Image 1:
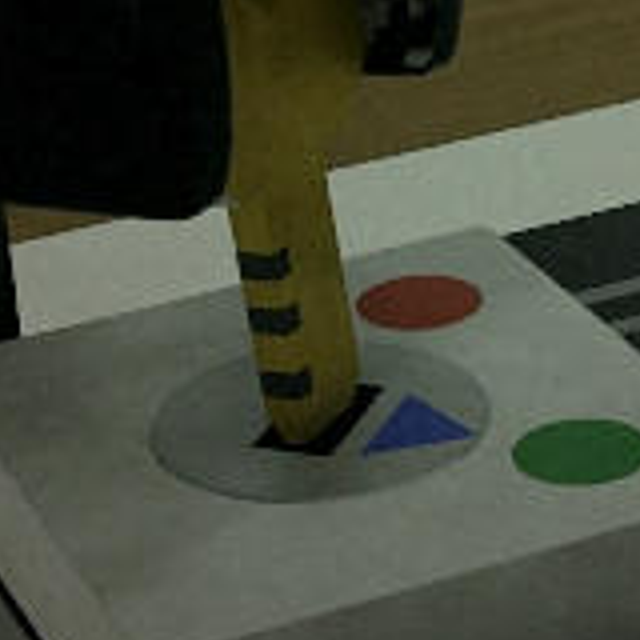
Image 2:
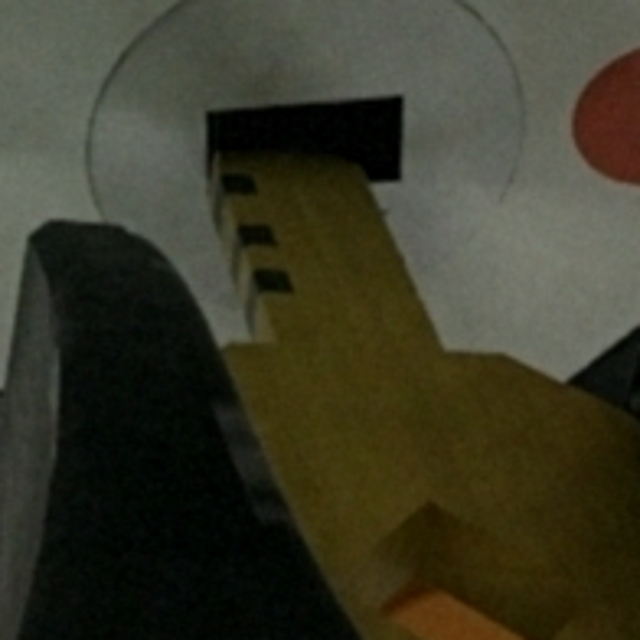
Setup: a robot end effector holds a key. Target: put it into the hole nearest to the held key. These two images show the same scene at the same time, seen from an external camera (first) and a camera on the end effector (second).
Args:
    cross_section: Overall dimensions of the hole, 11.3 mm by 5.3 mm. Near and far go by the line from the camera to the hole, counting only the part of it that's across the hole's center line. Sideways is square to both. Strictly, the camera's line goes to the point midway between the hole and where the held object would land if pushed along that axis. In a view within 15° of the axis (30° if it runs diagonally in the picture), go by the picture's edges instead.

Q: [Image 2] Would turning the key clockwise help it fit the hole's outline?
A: No.
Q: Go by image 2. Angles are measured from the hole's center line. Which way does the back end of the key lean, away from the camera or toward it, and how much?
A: Toward the camera, 5.1 degrees.
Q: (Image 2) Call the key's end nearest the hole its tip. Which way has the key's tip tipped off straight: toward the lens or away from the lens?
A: Away from the lens, by 5.1°.
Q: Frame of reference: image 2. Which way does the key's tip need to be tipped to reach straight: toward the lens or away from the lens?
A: Toward the lens, by 5.1°.
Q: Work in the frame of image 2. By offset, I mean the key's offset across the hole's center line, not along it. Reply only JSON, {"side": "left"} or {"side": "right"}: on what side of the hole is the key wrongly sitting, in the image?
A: {"side": "left"}
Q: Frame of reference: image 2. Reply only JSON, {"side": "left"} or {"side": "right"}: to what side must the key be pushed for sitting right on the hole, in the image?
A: {"side": "right"}
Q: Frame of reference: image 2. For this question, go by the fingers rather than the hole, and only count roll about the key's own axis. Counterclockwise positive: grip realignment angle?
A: -3.3°
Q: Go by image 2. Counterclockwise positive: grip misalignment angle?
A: +3.3°
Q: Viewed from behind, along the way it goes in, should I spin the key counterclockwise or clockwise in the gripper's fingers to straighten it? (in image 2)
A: clockwise
